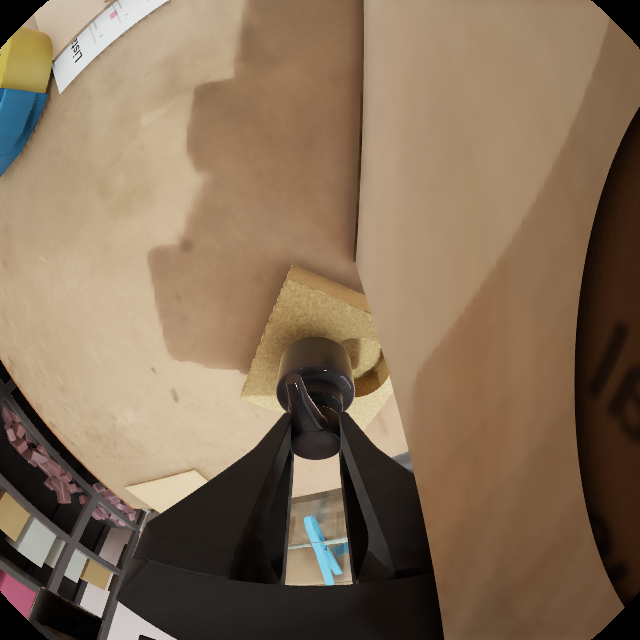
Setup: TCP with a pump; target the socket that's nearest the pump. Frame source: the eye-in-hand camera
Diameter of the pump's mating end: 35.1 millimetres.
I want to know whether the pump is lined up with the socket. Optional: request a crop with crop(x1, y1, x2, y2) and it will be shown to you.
crop(180, 200, 440, 460)
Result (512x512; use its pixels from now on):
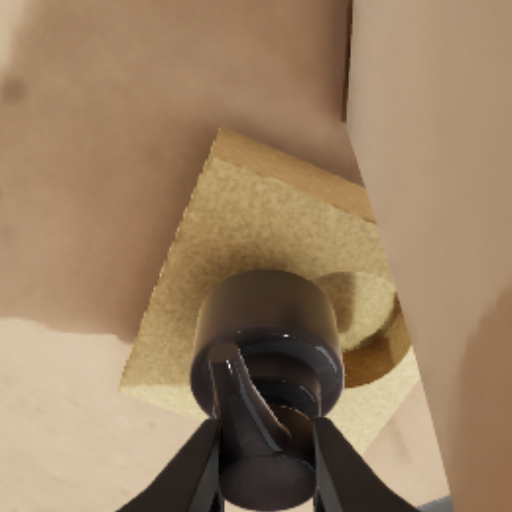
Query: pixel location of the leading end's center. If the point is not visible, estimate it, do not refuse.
[266, 327]
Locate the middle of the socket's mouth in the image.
[344, 334]
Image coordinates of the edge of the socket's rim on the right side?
[415, 327]
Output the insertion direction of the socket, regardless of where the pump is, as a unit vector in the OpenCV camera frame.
[0.00, -0.42, 0.91]
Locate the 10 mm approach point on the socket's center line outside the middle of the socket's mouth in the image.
[348, 356]
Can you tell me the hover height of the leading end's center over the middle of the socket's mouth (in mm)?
6 mm
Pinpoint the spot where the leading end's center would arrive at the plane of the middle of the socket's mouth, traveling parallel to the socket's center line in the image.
[267, 313]
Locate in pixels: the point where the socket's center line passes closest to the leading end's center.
[346, 348]
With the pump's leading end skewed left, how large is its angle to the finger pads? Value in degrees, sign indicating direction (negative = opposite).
0
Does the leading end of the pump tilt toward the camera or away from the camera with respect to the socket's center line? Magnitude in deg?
toward, 4°
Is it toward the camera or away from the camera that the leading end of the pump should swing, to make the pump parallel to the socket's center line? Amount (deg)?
away, 4°
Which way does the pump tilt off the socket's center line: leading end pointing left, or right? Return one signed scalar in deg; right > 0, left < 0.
-1
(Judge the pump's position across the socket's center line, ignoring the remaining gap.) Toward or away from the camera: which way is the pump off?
Toward the camera
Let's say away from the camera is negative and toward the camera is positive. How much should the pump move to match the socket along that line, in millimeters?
-9 mm
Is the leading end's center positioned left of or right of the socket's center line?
left
